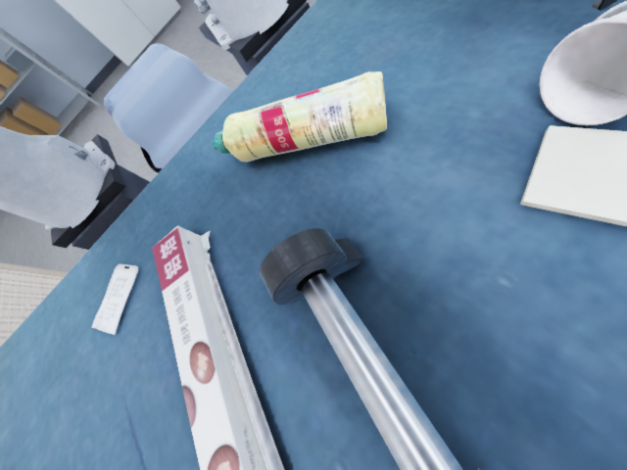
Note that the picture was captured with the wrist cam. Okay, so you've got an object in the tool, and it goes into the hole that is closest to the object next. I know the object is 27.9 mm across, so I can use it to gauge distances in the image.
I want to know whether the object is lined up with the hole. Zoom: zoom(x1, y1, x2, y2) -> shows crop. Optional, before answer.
zoom(270, 230, 430, 390)
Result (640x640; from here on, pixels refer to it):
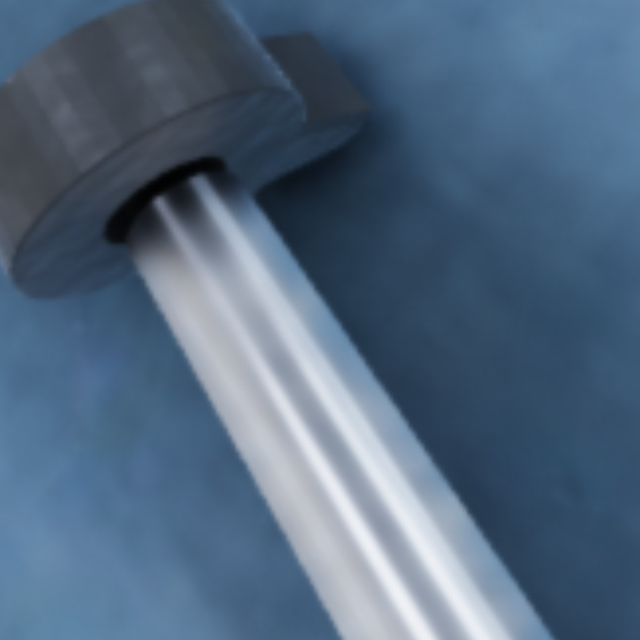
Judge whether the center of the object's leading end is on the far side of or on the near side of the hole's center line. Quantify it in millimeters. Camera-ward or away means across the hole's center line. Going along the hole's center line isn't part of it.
Can't tell exactly from this view: probably between 1.0 mm to the far side and 12.0 mm to the far side. A closer look or another angle would help.
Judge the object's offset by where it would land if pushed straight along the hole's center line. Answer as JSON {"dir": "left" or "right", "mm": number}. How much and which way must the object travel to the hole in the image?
{"dir": "left", "mm": 1.8}
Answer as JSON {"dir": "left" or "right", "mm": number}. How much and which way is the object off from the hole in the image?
{"dir": "right", "mm": 1.8}
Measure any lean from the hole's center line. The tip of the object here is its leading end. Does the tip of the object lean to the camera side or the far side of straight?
It leans to the far side, by 8.4°.
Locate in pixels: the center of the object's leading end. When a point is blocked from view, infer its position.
[184, 215]
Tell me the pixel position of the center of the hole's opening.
[166, 201]
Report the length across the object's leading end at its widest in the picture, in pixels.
132 px
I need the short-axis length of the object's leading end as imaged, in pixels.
60 px
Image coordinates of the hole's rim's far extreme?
[178, 220]
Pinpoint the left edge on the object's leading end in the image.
[128, 251]
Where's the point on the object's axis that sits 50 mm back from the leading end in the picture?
[316, 429]
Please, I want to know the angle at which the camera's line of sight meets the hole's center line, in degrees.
70.3°
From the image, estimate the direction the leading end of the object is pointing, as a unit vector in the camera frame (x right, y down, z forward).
[-0.47, -0.65, 0.60]
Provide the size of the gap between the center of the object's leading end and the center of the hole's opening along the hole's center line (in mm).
3.9 mm
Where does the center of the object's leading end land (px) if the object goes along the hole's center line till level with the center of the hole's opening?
[175, 200]
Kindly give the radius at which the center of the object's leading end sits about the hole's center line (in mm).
3.2 mm
